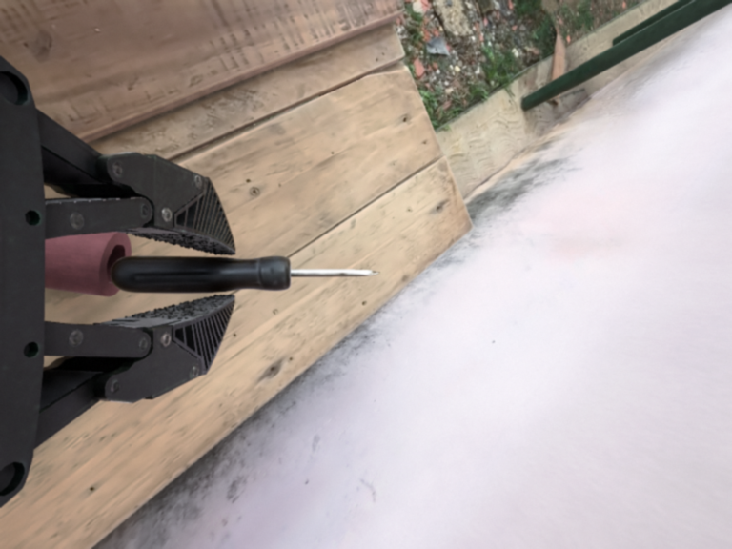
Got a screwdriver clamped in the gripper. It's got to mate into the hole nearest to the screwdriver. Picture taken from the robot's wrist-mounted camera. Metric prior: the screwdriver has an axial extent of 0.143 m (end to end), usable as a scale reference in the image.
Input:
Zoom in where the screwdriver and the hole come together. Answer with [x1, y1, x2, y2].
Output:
[40, 140, 250, 350]
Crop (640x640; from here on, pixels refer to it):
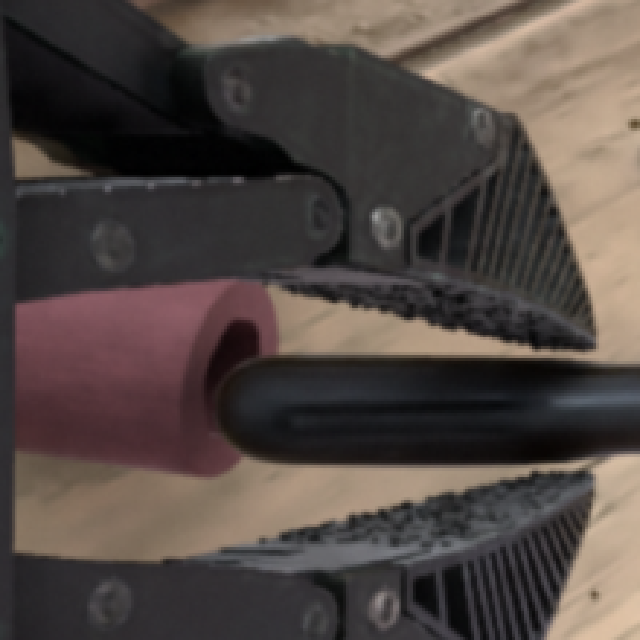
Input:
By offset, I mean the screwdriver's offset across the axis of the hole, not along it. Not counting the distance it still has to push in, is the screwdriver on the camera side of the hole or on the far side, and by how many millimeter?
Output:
On the camera side, 9.5 mm.
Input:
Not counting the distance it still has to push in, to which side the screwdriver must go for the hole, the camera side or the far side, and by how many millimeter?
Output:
To the far side, 9.5 mm.
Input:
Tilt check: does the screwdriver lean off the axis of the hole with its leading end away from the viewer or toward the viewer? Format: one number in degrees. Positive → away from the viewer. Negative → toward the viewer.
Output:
3
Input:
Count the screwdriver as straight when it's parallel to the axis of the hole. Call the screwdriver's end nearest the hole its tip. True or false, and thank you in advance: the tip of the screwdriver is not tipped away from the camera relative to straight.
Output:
False
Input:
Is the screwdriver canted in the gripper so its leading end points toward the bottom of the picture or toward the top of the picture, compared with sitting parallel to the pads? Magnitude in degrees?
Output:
Down, 1°
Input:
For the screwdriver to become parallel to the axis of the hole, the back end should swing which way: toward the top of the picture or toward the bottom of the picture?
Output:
Down
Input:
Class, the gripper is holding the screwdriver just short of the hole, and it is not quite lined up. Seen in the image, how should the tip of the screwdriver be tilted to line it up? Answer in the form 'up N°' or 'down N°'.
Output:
up 10°
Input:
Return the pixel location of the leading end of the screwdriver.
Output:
(220, 408)
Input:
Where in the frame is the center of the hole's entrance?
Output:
(233, 378)
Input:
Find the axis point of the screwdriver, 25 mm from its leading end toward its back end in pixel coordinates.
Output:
(380, 408)
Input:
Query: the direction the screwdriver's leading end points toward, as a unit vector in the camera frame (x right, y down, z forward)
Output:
[-0.98, 0.00, -0.18]
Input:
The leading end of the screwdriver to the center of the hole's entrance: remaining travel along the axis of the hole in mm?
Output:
2.8 mm
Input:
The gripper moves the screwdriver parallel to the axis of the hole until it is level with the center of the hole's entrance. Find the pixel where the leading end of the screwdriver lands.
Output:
(202, 405)
